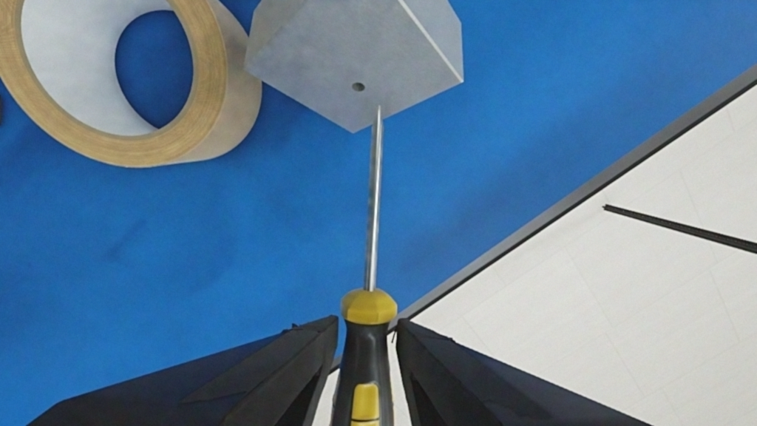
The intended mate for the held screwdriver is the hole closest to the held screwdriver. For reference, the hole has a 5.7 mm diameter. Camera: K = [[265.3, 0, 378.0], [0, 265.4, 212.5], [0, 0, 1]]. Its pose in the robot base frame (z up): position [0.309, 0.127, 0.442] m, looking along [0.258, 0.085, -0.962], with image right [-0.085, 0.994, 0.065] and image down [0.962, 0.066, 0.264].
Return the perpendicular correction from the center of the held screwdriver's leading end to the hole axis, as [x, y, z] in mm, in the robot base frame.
[1.3, -8.9, -2.4]
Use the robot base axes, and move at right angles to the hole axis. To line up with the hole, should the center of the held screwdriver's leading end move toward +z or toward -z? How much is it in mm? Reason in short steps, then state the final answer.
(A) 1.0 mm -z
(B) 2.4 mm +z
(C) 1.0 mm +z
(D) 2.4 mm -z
Move to the right ≈ -9.0 mm, along [-0.02, 1.00, 0.02]
Move further from the camera ≈ 2.5 mm, along [0.48, 0.03, -0.88]
z: -9.0 × 0.02 + 2.5 × -0.88 = -2.4 mm
So: D
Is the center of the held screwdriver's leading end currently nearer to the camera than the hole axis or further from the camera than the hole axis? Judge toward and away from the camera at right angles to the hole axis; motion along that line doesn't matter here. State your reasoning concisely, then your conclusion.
Leading end at (378, 106), hole at (358, 87)
Gap along the axis ≈ 10.3 mm
Pushed straight in, it lands at (379, 84)
Its miss has a component of 4.1 px nearer to the camera
Scale that way ≈ 1.65 px/mm
Offset = 4.1 / 1.65 = 2.5 mm
So: nearer
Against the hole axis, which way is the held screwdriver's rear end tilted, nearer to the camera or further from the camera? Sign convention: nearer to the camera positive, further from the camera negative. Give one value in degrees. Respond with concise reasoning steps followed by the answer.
If it were straight, the held screwdriver would be seen about 54° from end-on
It's seen about 66° from end-on
Its rear end leans 66 - 54 = 12° further from the camera, so its leading end points nearer to the camera
So: -12
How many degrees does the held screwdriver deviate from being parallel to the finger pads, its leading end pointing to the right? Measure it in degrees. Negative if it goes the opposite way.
0
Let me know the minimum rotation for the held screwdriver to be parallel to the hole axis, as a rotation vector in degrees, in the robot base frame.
[0, -12, 0]
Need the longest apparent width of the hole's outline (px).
13 px
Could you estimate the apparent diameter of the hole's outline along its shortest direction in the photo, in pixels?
9 px
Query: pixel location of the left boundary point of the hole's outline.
(351, 86)
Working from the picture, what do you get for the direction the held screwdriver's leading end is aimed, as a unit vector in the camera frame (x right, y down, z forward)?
[0.06, -1.00, 0.03]
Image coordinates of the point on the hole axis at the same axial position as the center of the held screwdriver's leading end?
(357, 108)
